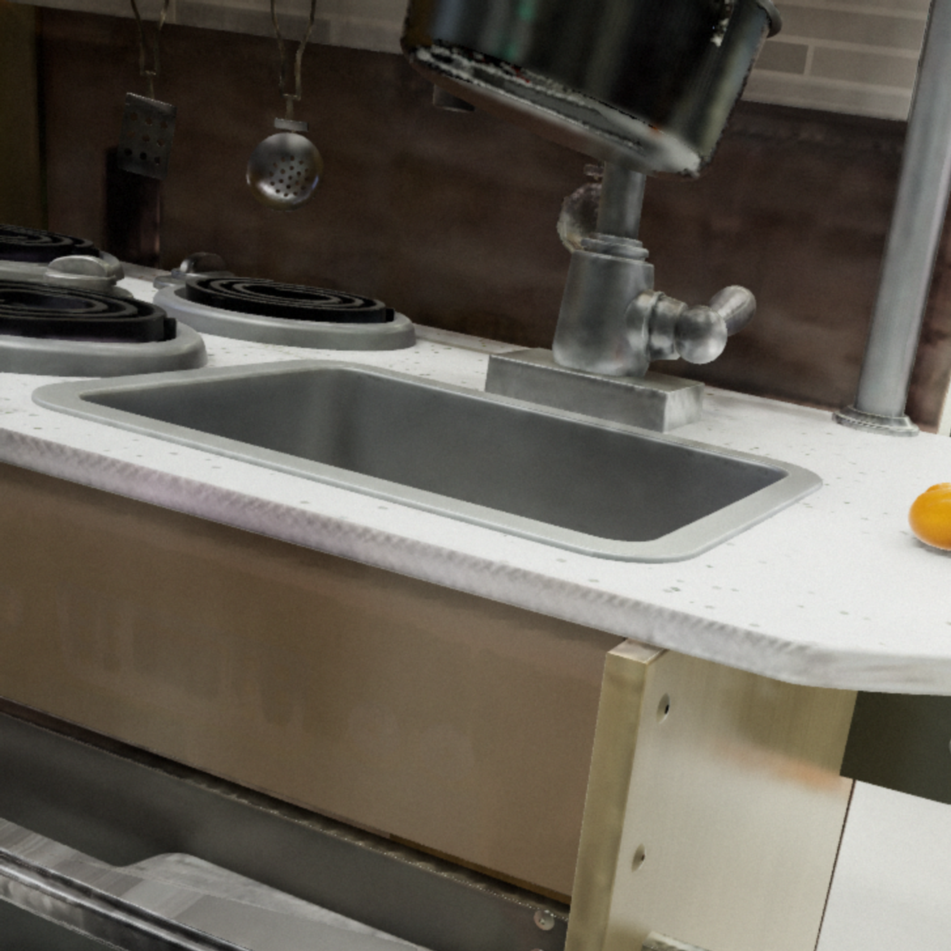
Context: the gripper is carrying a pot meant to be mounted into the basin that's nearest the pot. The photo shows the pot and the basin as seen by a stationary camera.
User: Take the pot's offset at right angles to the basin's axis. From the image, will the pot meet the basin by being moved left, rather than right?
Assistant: Yes
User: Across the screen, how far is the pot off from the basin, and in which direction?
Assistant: 24 mm to the right
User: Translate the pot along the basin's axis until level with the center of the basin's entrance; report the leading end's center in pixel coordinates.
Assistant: [519, 432]
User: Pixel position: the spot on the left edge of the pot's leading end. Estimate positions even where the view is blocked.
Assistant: [411, 71]
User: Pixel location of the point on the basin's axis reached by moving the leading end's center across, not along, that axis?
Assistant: [483, 117]
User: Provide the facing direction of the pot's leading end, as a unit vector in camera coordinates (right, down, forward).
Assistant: [-0.35, 0.90, 0.26]
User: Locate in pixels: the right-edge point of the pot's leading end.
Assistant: [684, 185]
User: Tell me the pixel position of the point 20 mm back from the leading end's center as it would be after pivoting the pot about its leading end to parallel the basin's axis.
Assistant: [558, 69]
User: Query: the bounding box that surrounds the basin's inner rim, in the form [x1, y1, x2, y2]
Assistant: [57, 363, 799, 547]
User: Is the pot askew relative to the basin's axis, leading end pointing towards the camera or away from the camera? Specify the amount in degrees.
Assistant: 3.5° towards
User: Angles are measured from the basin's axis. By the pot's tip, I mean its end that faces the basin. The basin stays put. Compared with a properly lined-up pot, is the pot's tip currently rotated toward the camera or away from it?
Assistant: The tip is rotated 3.5° toward the camera.
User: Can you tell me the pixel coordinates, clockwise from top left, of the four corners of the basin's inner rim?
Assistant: [57, 392], [338, 363], [799, 470], [639, 547]
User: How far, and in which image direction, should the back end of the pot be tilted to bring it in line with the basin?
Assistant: 12.6° to the left
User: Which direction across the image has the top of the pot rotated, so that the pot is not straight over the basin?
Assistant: Right
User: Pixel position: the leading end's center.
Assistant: [551, 129]
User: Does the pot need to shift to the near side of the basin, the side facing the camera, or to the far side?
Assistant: near
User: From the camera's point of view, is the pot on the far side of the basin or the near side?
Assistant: The far side
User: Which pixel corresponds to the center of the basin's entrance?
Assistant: [455, 434]
